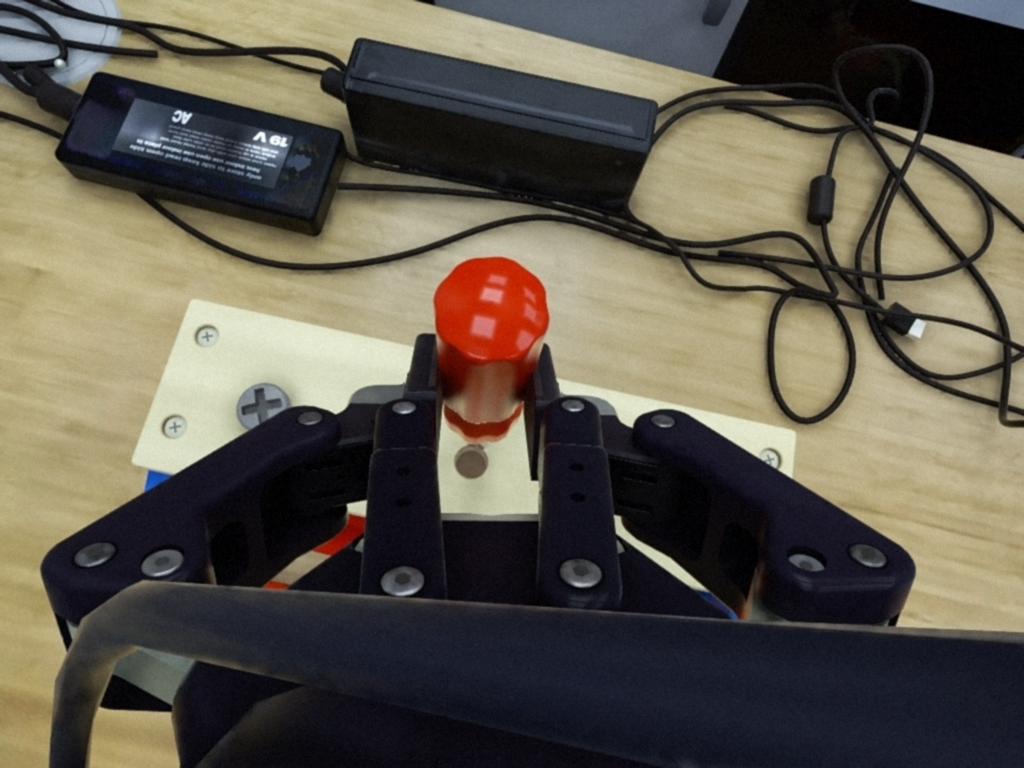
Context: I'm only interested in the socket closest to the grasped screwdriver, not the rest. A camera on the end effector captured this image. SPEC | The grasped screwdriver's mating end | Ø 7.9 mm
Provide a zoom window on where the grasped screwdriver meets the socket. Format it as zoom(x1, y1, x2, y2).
zoom(440, 370, 540, 470)
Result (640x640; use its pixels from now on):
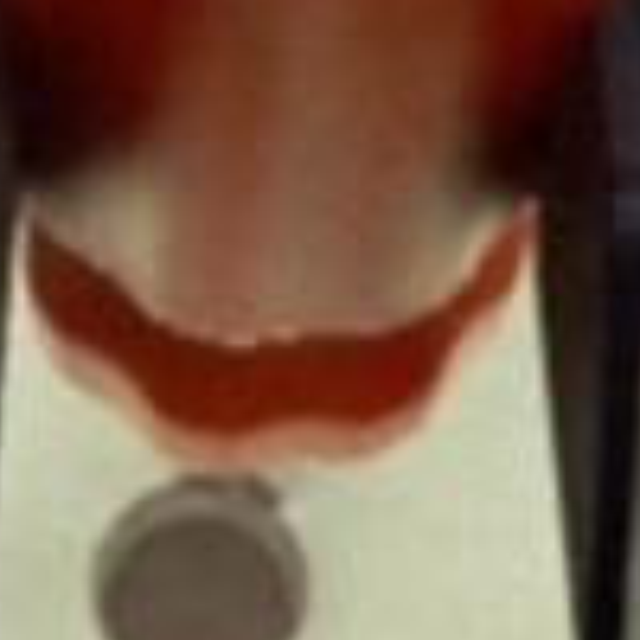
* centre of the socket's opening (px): (199, 588)
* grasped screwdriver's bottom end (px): (243, 464)
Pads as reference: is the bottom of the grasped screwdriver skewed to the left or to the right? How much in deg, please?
left, 1°
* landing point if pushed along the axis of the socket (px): (242, 471)
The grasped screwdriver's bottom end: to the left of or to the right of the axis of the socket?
right
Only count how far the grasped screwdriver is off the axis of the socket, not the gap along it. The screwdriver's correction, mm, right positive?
-2.5 mm
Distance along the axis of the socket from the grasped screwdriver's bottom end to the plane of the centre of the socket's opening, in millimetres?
Unclear from nearly end-on: roughly 0 to 19 mm. A look from the side would settle it.
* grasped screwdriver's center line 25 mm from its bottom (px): (253, 364)
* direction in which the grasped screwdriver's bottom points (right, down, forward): [-0.07, 0.30, 0.95]
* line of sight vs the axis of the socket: 10°
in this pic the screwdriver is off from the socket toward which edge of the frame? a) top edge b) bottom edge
a
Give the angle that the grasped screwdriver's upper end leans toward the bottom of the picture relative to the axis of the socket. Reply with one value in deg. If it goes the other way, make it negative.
-1
